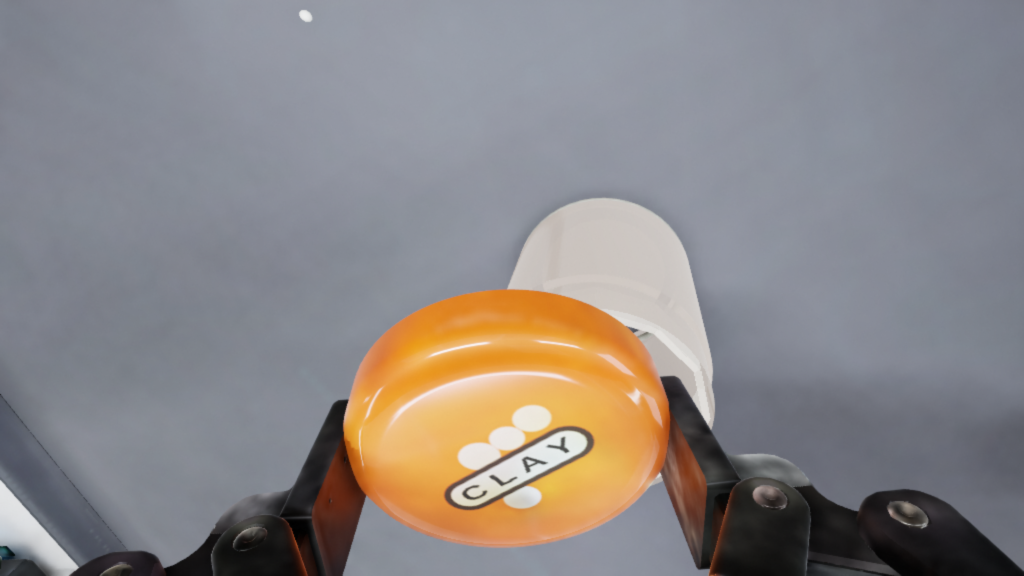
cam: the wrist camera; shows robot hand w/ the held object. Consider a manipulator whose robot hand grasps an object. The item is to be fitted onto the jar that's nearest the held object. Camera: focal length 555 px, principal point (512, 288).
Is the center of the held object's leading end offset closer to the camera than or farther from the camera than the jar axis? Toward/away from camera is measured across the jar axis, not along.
closer

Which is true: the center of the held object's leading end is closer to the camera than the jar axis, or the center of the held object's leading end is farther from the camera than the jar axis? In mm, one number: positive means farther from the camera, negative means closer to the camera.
-15.8

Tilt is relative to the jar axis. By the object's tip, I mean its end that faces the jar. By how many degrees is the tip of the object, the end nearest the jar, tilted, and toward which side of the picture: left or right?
13° to the left

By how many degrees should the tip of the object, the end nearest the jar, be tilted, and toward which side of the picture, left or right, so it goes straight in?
13° to the right

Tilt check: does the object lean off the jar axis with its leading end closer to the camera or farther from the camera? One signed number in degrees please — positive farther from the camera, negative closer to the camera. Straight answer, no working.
-6

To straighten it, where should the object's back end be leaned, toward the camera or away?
It should be leaned toward the camera.
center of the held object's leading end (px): (507, 411)
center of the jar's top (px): (591, 409)
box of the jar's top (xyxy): [480, 312, 709, 490]
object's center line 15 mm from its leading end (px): (509, 463)
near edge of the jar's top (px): (611, 313)
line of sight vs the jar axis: 40°
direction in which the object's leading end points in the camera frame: [-0.04, -0.57, 0.82]
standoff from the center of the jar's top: 25.0 mm
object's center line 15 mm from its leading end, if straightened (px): (495, 457)
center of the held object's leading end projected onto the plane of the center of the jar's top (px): (523, 351)
